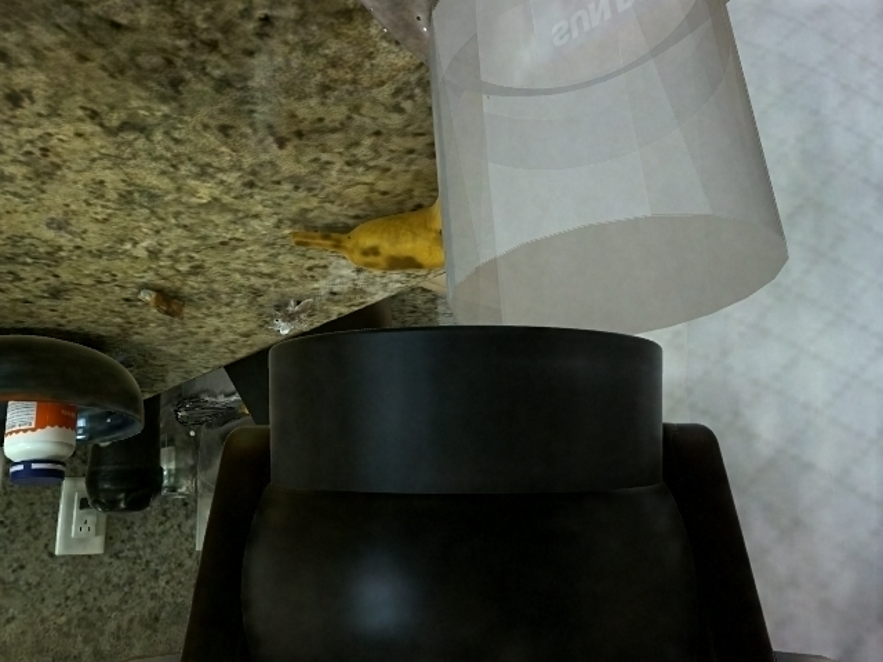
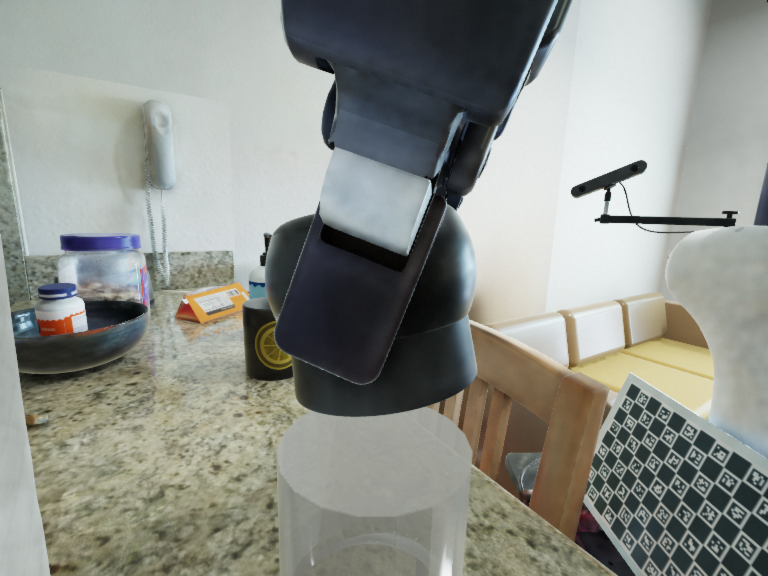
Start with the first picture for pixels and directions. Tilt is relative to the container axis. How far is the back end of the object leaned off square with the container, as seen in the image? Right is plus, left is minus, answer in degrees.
-6°
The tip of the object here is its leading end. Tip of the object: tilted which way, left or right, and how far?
6° to the right
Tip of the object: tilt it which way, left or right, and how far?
6° to the left
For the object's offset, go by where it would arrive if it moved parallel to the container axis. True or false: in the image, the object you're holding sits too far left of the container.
True
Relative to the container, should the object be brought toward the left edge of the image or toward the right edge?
It should be brought toward the right edge.
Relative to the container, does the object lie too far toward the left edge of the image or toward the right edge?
It lies too far toward the left edge.
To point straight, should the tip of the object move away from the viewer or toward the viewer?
away
